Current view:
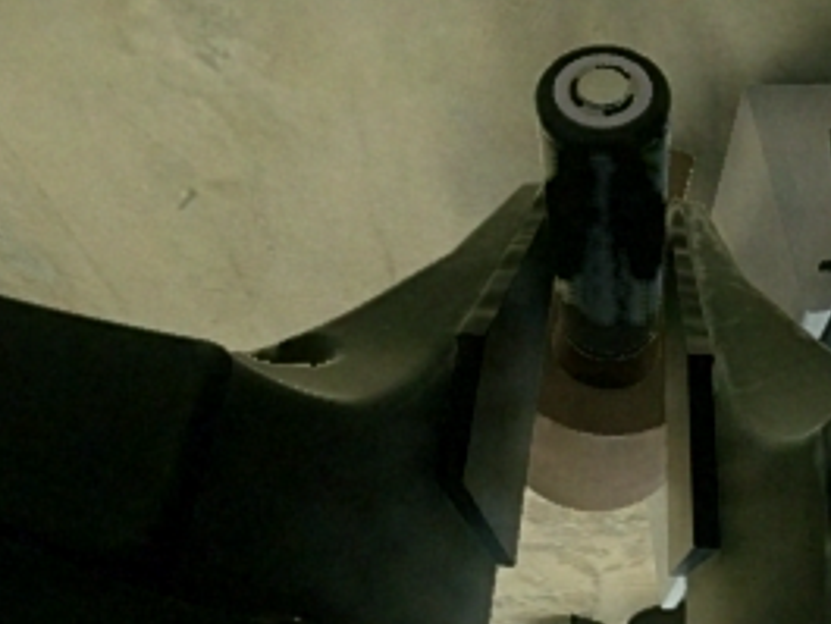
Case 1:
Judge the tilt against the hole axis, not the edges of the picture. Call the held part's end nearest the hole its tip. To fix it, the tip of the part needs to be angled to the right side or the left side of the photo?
It needs to be angled to the left side.
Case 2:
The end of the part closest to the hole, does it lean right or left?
It leans right.
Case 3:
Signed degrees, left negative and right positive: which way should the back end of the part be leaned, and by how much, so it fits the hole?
+5°
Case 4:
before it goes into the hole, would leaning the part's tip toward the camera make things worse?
no
